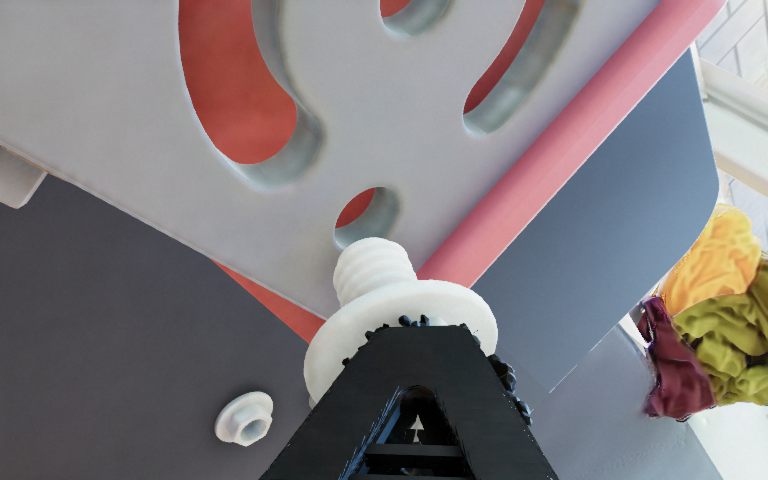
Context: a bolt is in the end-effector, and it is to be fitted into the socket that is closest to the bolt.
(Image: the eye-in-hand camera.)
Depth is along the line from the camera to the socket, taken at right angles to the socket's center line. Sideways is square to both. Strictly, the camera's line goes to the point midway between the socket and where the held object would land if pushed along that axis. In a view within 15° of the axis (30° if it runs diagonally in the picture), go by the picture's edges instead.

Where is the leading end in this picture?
(369, 262)
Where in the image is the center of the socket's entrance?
(368, 220)
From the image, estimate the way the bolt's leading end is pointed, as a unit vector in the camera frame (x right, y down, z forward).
[-0.26, -0.65, 0.72]
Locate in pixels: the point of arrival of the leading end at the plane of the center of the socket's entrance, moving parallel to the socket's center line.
(343, 235)
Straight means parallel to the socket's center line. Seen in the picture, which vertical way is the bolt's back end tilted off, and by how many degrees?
Down, 17°
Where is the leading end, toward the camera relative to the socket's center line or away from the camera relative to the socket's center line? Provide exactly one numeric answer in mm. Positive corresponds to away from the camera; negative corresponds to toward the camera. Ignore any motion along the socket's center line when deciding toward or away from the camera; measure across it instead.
-2.4
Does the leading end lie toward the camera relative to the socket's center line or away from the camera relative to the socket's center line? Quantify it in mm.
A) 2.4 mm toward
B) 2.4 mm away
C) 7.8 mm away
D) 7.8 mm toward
A
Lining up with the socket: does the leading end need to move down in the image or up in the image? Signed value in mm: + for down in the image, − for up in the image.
-5.7
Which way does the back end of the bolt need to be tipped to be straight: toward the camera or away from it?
The back end needs to be tipped away from the camera.
